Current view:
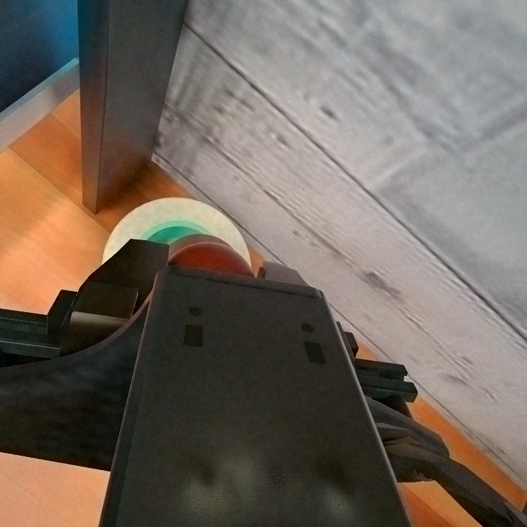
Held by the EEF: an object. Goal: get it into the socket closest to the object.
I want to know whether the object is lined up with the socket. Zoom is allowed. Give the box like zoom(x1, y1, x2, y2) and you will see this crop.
zoom(70, 200, 300, 430)
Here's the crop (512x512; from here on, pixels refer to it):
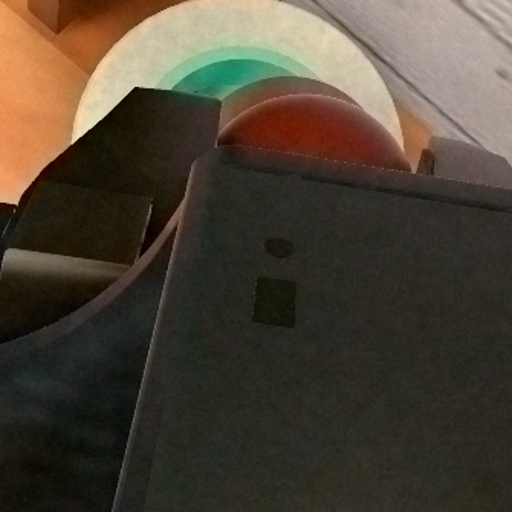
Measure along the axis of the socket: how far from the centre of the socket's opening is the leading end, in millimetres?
Can't tell exactly from nearly end-on: probably 5 to 29 mm. A look from the side would settle it.
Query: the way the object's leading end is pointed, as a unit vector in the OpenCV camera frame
[-0.18, -0.04, 0.98]
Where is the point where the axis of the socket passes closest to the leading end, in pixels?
[264, 129]
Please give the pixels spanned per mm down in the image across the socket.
4.6
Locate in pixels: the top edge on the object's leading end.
[292, 76]
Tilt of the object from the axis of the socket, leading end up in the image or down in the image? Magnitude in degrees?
Up, 14°
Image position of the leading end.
[288, 176]
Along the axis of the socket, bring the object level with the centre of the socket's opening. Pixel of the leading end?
[268, 193]
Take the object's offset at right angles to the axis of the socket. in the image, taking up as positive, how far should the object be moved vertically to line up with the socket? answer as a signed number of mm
+9 mm
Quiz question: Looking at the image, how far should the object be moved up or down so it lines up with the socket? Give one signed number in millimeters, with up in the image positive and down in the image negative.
+9 mm
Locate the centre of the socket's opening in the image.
[246, 151]
